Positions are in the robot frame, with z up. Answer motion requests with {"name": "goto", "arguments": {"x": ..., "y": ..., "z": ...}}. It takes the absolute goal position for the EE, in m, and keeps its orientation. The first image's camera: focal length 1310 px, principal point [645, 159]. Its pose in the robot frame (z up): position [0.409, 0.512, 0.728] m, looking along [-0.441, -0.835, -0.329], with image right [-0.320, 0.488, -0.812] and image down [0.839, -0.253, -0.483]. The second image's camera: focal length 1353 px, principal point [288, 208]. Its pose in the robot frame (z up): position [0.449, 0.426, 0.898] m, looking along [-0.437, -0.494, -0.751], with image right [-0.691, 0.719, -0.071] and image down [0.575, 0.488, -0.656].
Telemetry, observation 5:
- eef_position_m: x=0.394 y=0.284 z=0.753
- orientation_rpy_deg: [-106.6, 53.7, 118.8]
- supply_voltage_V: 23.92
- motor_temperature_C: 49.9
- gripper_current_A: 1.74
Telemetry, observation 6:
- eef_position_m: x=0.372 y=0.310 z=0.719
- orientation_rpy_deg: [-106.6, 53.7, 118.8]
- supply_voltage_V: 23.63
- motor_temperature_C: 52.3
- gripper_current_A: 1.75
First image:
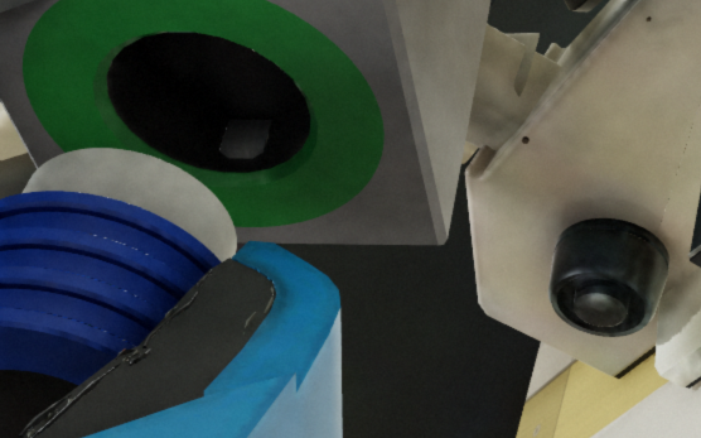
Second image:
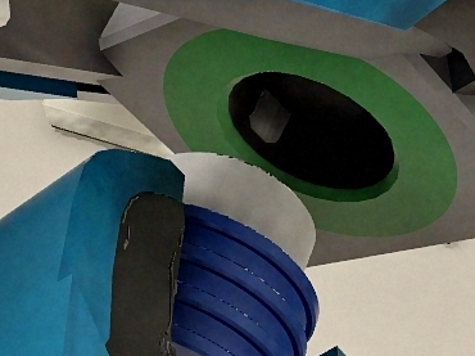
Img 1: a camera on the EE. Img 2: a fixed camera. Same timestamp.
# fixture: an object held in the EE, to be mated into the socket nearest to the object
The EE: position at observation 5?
x=0.394 y=0.284 z=0.753

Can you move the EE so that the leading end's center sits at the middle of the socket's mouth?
{"name": "goto", "arguments": {"x": 0.350, "y": 0.307, "z": 0.718}}
